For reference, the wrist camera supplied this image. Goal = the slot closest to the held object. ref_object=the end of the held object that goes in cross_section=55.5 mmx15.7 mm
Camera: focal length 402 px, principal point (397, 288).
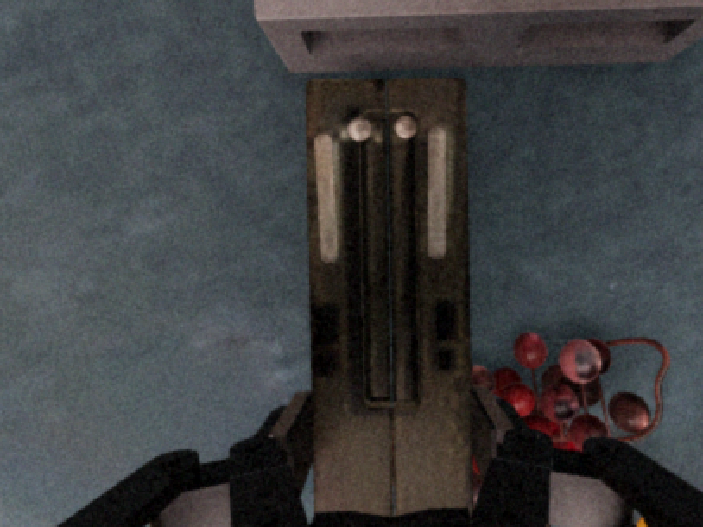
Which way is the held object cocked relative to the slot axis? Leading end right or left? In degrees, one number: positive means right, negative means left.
0
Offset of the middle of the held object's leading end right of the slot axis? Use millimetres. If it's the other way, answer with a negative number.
0.5
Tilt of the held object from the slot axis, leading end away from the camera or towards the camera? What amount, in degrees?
Away, 5°
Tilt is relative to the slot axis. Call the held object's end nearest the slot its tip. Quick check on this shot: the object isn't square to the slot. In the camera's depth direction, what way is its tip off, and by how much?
Away from the camera, 5°
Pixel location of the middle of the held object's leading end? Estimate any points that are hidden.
(386, 88)
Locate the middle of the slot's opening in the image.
(383, 41)
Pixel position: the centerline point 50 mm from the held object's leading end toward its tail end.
(388, 227)
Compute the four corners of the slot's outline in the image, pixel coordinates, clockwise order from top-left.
(299, 31), (466, 26), (459, 50), (310, 54)
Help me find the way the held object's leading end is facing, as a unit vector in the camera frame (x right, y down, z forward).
[-0.02, -1.00, -0.01]
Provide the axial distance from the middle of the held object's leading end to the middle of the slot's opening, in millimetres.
16.3 mm
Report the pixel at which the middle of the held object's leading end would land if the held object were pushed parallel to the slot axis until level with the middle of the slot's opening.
(385, 40)
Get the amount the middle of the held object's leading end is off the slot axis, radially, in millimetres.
0.6 mm
